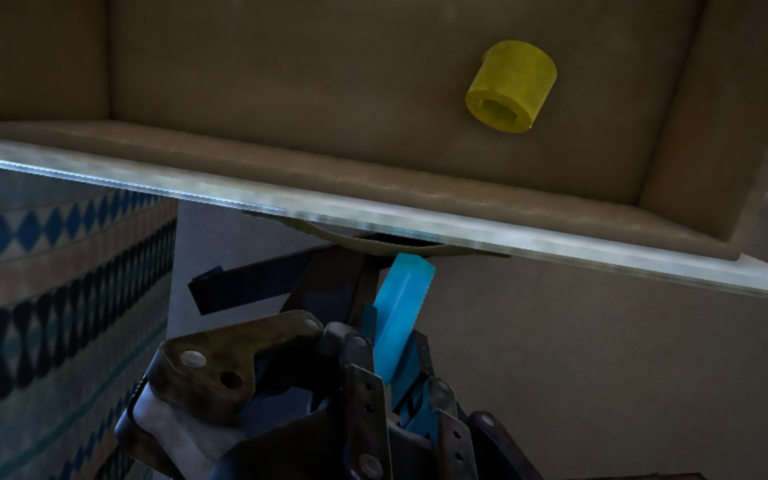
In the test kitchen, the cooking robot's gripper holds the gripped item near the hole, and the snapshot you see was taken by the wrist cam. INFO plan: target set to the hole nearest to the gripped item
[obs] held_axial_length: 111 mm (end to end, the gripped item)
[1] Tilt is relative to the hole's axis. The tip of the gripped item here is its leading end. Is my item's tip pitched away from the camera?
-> Yes.
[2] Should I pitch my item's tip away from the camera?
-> No.
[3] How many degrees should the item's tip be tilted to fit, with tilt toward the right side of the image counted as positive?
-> 4°
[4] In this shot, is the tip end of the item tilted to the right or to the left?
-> It's tilted to the left.
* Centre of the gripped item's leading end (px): (416, 263)
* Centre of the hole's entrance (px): (497, 112)
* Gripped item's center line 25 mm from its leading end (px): (397, 306)
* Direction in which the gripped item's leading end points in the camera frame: [0.39, -0.80, 0.46]
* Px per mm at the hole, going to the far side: 0.9
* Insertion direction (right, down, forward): [0.48, -0.87, 0.10]
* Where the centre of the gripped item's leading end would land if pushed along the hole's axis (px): (498, 110)
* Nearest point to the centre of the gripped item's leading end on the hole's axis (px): (416, 263)
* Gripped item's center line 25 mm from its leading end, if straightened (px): (392, 307)
